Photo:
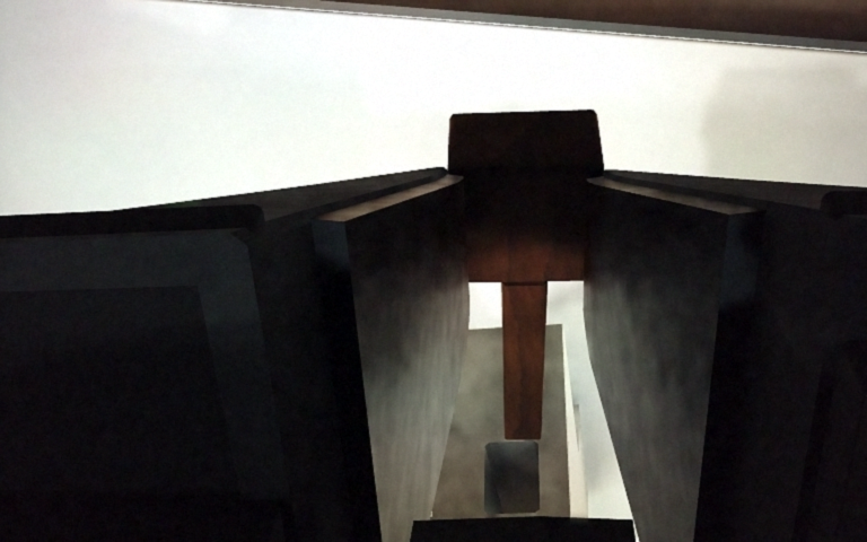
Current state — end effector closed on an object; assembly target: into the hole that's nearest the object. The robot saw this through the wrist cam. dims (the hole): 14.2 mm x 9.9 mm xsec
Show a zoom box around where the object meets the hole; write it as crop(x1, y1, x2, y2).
crop(420, 162, 800, 542)
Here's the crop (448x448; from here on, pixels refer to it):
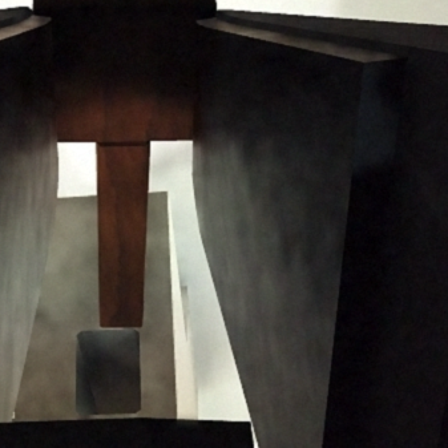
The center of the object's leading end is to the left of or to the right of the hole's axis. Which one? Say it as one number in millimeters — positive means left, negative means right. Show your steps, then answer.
Leading end at (120, 312), hole at (107, 371)
Gap along the axis ≈ 21.8 mm
Pushed straight in, it lands at (134, 381)
Its miss has a component of 23.7 px right
Scale that way ≈ 6.53 px/mm
Offset = 23.7 / 6.53 = 3.6 mm
Answer: -3.6
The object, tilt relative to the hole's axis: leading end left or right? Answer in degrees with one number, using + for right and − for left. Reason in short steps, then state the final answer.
Leading end at (120, 312)
50 mm back along its center line: (122, 44)
If it were straight, that would be at (73, 81)
The difference has a component of 56.9 px right
At about 9.51 px/mm, that's 56.9 / 9.51 = 6.0 mm
Its tail end leans asin(6.0 / 50) = 7° that way, so its leading end points left
Answer: -7
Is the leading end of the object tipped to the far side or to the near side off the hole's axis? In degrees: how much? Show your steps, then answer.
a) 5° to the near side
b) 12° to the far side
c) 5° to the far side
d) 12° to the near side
If it were straight, the object would be seen about 29° from end-on
It's seen about 34° from end-on
Its tail end leans 34 - 29 = 5° to the far side, so its leading end points to the near side
Answer: a
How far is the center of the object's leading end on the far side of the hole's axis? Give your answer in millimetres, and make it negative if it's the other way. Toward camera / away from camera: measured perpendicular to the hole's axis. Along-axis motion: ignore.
-2.7
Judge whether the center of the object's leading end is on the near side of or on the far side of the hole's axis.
Near side
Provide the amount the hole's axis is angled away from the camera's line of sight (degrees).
26°
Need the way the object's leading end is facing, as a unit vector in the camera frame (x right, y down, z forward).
[0.06, 0.69, 0.72]
